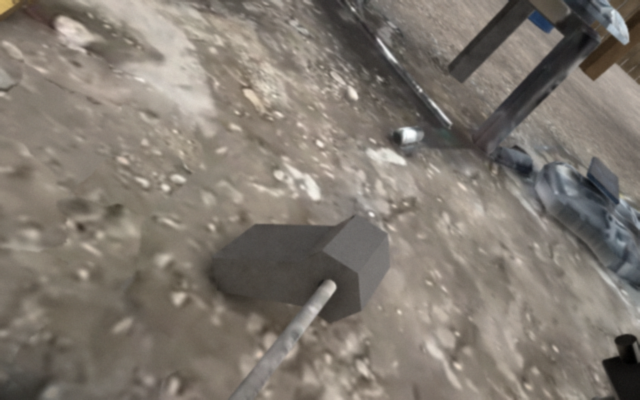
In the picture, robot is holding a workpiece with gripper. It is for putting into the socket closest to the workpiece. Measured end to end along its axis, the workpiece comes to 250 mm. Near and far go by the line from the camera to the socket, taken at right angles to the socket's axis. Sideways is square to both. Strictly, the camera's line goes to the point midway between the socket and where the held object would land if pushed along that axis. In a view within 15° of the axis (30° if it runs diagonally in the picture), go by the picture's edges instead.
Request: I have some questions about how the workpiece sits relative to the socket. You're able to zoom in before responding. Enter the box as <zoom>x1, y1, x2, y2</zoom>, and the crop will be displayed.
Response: <zoom>290, 240, 390, 340</zoom>
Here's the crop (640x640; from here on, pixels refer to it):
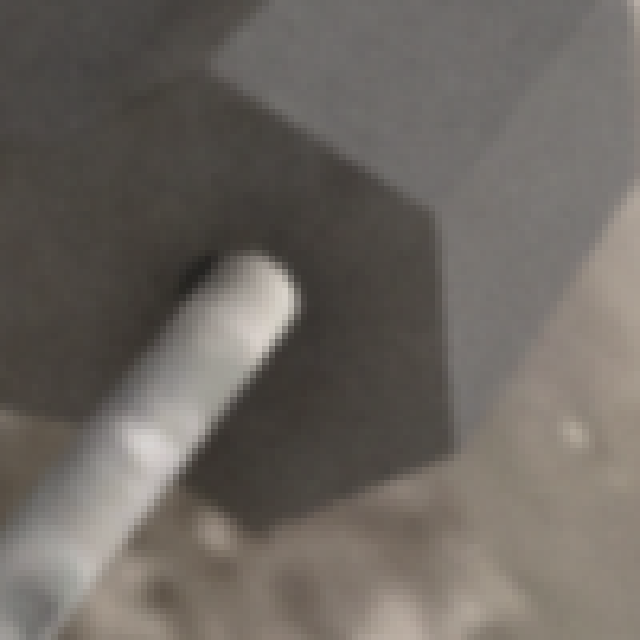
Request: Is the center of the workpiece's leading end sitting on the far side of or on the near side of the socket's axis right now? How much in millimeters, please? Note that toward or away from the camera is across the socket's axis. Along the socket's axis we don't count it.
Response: Near side, 5 mm
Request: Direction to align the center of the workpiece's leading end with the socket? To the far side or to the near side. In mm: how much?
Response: Far side, 5 mm
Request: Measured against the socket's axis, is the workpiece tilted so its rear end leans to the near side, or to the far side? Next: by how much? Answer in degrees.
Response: 0°
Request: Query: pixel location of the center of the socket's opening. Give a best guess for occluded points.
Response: [232, 308]
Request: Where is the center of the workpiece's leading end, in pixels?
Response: [253, 294]
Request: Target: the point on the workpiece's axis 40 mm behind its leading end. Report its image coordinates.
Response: [63, 528]
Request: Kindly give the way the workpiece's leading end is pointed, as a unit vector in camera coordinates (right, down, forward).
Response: [0.39, -0.33, 0.86]
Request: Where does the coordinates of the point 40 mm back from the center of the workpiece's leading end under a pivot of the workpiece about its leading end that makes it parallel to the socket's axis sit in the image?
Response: [61, 530]
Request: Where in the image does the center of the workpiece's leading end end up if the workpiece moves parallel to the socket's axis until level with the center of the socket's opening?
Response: [267, 277]
